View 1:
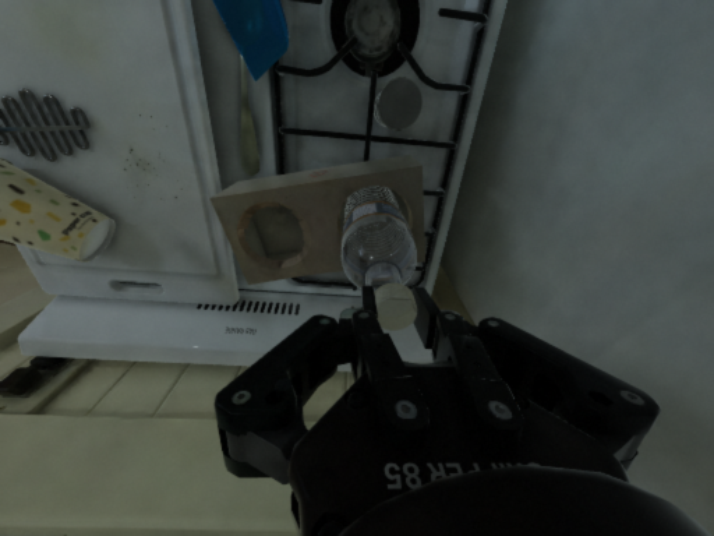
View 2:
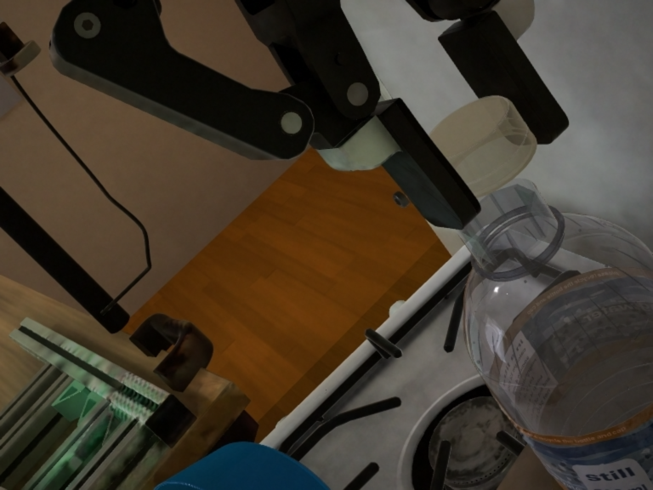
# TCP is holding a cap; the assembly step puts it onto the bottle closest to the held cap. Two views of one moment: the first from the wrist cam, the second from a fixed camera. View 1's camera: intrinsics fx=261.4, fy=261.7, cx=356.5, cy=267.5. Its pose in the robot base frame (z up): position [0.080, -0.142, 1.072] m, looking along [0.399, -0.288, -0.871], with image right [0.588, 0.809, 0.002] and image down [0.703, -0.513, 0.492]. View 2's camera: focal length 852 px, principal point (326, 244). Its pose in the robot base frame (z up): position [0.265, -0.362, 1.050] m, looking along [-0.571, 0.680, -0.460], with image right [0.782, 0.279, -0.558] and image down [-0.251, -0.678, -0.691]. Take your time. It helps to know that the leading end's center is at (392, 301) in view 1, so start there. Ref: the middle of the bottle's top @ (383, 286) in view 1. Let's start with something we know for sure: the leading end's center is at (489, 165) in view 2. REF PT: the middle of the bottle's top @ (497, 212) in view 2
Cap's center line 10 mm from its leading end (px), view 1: (394, 310)
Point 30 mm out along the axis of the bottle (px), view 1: (388, 315)
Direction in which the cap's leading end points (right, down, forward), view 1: [-0.02, -0.46, 0.89]
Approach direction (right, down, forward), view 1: [0.00, -0.49, 0.87]
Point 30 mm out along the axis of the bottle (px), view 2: (443, 129)
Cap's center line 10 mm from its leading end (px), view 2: (470, 136)
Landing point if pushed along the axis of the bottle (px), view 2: (513, 202)
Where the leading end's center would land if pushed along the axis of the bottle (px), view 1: (389, 289)
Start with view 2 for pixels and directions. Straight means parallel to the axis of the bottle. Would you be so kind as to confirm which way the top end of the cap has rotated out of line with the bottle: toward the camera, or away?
Away
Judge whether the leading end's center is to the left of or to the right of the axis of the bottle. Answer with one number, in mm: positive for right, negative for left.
4.8
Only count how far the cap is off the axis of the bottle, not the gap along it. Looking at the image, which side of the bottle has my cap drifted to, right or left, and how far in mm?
Right, 4.8 mm
